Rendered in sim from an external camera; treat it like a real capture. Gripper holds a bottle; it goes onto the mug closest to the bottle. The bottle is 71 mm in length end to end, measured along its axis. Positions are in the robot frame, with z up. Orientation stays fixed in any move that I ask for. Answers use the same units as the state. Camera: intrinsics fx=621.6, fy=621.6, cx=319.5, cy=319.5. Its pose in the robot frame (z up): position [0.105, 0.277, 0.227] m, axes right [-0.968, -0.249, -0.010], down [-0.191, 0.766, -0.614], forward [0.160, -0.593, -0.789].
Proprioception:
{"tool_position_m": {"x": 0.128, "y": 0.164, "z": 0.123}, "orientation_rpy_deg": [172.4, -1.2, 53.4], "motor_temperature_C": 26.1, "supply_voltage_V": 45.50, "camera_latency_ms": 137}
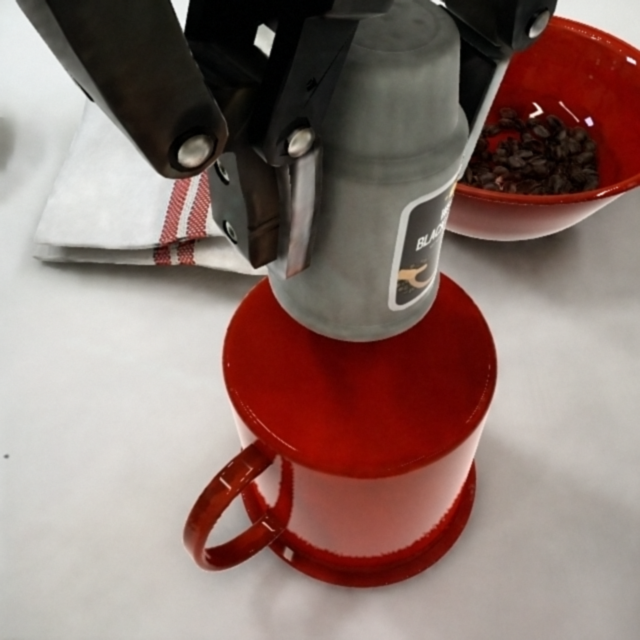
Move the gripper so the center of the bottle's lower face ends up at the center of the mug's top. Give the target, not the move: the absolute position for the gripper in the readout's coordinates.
{"x": 0.123, "y": 0.172, "z": 0.103}

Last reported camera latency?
137 ms
